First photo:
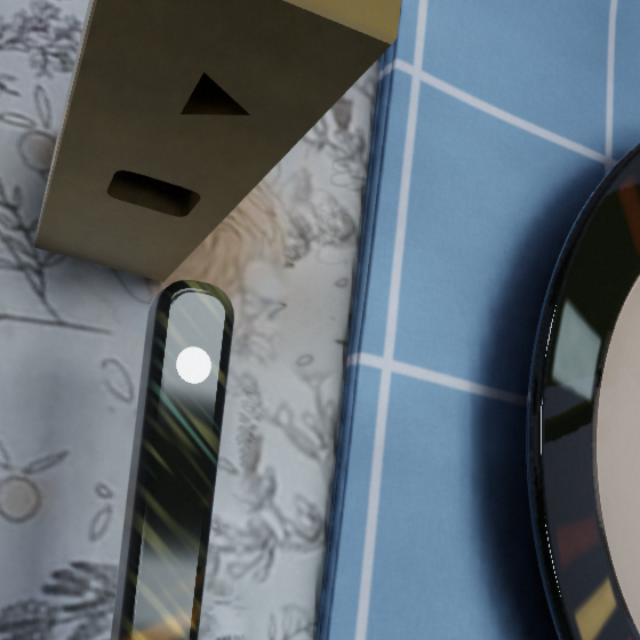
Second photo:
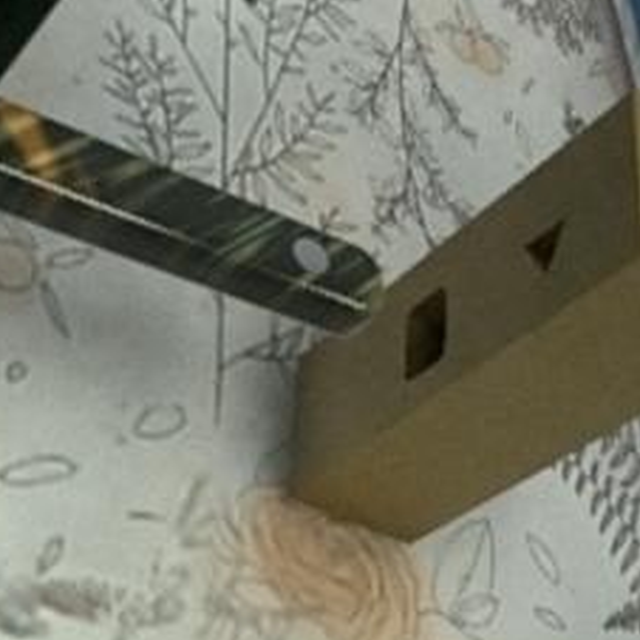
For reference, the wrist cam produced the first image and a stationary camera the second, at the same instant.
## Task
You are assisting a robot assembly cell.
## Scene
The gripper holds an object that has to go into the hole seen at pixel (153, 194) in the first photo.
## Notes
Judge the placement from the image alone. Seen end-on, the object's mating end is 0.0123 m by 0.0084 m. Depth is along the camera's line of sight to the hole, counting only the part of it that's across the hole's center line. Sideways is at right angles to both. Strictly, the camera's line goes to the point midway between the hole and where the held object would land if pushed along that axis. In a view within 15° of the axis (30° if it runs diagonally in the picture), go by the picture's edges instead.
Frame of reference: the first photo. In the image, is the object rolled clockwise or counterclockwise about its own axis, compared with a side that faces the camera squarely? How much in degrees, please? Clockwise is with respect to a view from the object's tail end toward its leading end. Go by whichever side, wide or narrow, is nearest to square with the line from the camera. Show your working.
Across its leading end, its midline runs from (165, 279) to (221, 290)
Square to the camera, that would run from (164, 281) to (224, 288)
So it's rolled about 18° clockwise
Final answer: clockwise, 18 degrees
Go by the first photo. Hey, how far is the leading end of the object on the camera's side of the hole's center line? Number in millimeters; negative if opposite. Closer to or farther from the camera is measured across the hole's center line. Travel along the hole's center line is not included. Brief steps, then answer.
The first photo: leading end at (194, 285), hole at (153, 194)
The second photo: leading end at (373, 301), hole at (425, 333)
Let g be the gap along the axis, d the offset away from the first photo's camera, and s the offset to the right in the first photo
s ≈ 9.1 mm
In the first photo it looks 11.8 mm out along the axis: 0.89 g + 0.45 d - 0.02 s = 11.8
In the second photo it looks -0.7 mm across the axis (down is positive): 0.83 d + 0.56 s = -0.7
Solving: g = 17.0 mm, d = -7.0 mm
Final answer: +7.0
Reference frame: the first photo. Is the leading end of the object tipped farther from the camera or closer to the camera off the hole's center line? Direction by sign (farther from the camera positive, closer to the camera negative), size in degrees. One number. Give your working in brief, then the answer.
Leading end at (194, 285)
50 mm back along its center line: (156, 613)
If it were straight, that would be at (137, 616)
The difference has a component of 4.7 px farther from the camera
At about 1.21 px/mm, that's 4.7 / 1.21 = 3.9 mm
Its tail end leans asin(3.9 / 50) = 4° that way, so its leading end points closer to the camera
Final answer: -4
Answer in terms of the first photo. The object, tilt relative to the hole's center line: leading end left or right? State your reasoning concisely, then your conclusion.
Leading end at (194, 285)
50 mm back along its center line: (156, 613)
If it were straight, that would be at (137, 616)
The difference has a component of 20.3 px right
At about 6.88 px/mm, that's 20.3 / 6.88 = 3.0 mm
Its tail end leans asin(3.0 / 50) = 3° that way, so its leading end points left
Final answer: left
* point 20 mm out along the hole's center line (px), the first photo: (132, 307)
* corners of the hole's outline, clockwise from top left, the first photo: (117, 166), (204, 194), (184, 219), (104, 195)
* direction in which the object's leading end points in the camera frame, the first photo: [0.11, -0.99, 0.09]
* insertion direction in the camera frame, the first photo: [0.17, -0.97, 0.17]
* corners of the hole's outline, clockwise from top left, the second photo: (406, 312), (447, 281), (446, 356), (403, 386)
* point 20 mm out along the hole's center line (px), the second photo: (324, 280)
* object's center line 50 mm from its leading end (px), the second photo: (35, 168)
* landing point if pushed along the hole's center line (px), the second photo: (459, 346)
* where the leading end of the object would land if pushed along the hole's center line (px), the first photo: (211, 185)
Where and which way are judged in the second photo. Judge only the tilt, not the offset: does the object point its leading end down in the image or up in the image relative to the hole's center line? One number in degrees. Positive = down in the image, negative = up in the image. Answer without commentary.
-6
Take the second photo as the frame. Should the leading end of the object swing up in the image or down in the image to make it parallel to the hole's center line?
down
